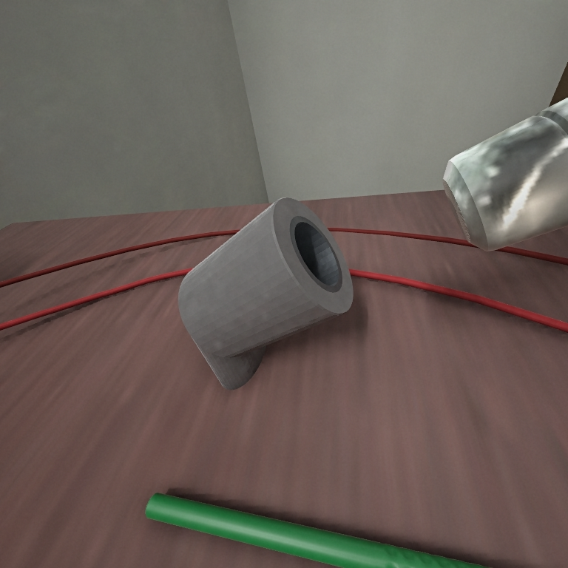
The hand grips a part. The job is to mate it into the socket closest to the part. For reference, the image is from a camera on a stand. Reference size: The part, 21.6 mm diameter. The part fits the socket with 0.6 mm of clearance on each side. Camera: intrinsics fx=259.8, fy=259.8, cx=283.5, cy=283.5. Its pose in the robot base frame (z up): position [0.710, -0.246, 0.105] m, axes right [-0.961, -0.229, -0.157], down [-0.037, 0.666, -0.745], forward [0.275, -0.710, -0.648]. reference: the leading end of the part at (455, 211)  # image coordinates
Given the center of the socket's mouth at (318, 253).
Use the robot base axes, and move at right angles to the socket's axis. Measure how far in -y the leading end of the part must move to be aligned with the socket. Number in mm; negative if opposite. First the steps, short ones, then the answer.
Move down in the image ≈ -7.7 mm, along [-0.50, 0.48, -0.72]
Move away from the camera ≈ 6.7 mm, along [-0.22, -0.88, -0.42]
y: -7.7 × 0.48 + 6.7 × -0.88 = -9.6 mm
=> 9.6
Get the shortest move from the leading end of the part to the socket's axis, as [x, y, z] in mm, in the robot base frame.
[2.4, -9.5, 2.8]
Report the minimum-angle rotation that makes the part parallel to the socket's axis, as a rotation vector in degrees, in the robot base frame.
[0, 6, 0]
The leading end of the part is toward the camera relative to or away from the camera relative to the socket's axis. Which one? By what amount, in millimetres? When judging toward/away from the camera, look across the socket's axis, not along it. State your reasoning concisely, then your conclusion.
Leading end at (455, 211), socket at (318, 253)
Gap along the axis ≈ 36.3 mm
Pushed straight in, it lands at (322, 279)
Its miss has a component of 9.0 px toward the camera
Scale that way ≈ 1.35 px/mm
Offset = 9.0 / 1.35 = 6.7 mm
=> toward, 6.7 mm
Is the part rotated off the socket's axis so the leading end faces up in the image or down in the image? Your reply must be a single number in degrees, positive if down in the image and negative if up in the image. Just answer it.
-5
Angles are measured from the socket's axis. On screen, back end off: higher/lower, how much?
Lower, 5°
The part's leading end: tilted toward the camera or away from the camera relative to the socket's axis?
toward
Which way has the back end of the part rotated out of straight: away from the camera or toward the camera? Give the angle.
Away from the camera, 3°
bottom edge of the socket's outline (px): (335, 284)
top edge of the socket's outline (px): (300, 221)
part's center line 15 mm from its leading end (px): (544, 173)
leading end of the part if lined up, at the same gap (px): (438, 182)
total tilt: 6 degrees
